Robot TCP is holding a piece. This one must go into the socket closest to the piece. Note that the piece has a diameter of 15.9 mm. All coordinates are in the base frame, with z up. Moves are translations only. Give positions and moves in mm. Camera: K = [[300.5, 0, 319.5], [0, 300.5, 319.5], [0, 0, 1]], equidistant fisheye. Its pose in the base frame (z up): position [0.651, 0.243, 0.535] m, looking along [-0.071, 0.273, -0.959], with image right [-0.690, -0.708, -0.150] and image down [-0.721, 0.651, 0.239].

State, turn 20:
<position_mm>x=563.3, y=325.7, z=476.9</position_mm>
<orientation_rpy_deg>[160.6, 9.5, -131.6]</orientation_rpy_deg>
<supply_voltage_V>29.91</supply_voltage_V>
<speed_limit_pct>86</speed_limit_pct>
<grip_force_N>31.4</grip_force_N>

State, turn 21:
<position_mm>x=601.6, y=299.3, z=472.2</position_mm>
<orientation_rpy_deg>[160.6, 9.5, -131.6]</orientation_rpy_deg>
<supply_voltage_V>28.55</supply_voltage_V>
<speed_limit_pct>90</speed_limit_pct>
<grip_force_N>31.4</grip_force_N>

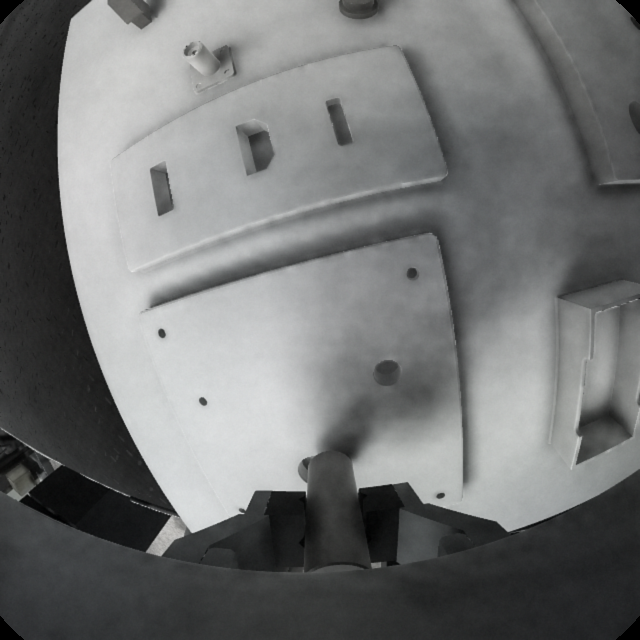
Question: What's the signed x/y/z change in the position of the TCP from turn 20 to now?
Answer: x=38.3, y=-26.4, z=-4.7
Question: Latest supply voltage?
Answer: 28.55 V
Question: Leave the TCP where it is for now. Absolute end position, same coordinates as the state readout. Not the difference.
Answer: x=601.6, y=299.3, z=472.2
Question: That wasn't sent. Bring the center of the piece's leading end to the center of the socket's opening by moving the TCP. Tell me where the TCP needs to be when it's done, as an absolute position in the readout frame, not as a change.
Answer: x=599.1, y=308.3, z=466.6
